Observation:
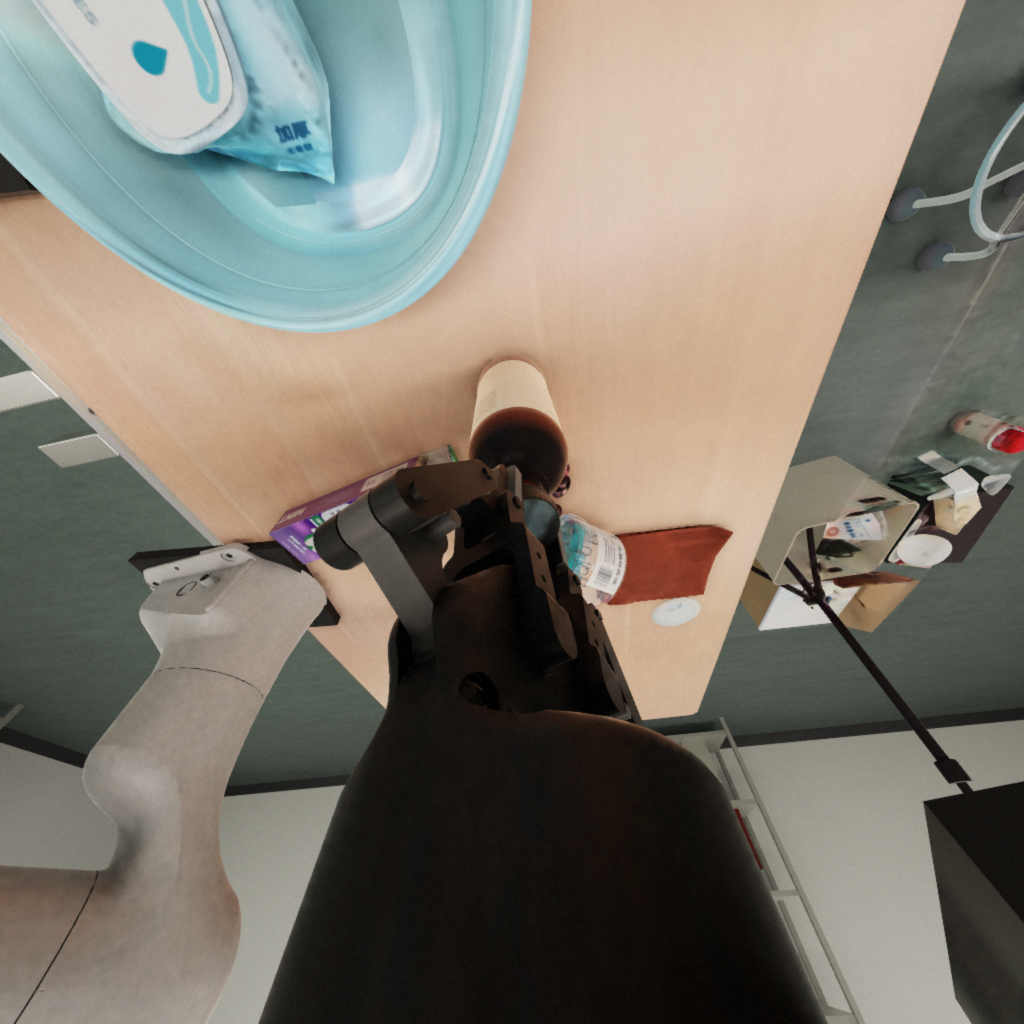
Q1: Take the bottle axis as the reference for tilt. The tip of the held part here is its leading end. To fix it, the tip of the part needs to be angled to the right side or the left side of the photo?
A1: It needs to be angled to the right side.

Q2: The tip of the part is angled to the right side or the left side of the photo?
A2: It is angled to the left side.

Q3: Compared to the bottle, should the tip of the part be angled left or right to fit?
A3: Right.

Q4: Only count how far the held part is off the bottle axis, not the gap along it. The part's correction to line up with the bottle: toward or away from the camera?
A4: Away

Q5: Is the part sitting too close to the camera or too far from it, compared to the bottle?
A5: Too close

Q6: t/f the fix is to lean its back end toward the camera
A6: false

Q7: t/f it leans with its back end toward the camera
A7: true

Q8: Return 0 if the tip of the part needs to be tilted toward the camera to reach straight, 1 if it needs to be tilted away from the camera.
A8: 0
